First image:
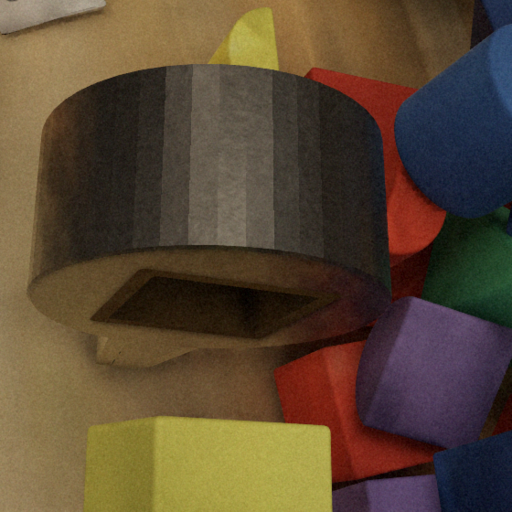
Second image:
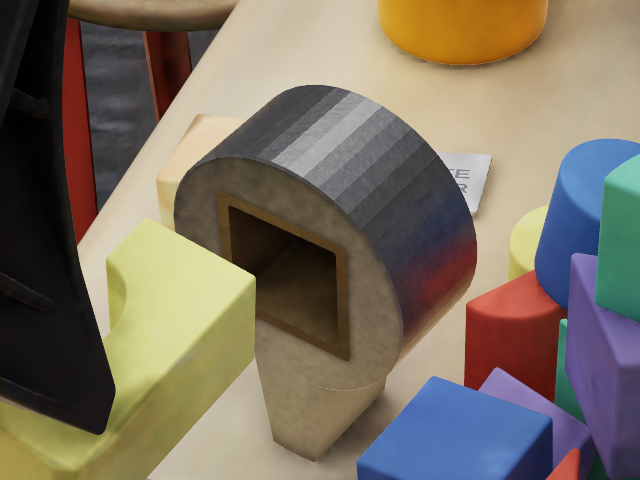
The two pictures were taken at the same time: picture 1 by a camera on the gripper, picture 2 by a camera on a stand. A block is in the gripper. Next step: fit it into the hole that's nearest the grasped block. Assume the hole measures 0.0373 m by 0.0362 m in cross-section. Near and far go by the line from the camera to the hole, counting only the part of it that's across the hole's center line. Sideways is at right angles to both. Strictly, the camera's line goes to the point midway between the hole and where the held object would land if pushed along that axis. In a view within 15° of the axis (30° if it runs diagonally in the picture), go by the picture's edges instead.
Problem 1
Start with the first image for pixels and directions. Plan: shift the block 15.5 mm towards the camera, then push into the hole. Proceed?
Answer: No. That move goes the wrong way. Swing the block's back end 3.9 deg towards the camera, pivoting on its leading end. Roll it 7.1 deg counterclockwise, as seen from its back end. Shift the block 15.5 mm away from the camera. Then push it straight in.
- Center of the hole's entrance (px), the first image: [208, 308]
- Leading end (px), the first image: [204, 425]
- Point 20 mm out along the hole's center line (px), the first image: [206, 397]
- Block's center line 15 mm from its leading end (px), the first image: [203, 504]
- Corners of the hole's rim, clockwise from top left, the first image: [107, 318], [153, 275], [320, 297], [251, 334]
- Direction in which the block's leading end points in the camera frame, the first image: [0.02, -0.96, 0.27]
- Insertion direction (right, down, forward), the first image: [0.02, -0.94, 0.34]
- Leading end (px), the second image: [202, 287]
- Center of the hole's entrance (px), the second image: [283, 276]
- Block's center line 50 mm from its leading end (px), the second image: [86, 408]
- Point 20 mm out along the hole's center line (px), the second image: [240, 317]
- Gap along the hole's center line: 28.1 mm
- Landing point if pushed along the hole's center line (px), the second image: [264, 230]
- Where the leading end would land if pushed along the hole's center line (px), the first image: [206, 288]

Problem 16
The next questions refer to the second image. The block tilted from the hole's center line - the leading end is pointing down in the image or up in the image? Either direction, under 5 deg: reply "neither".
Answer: neither
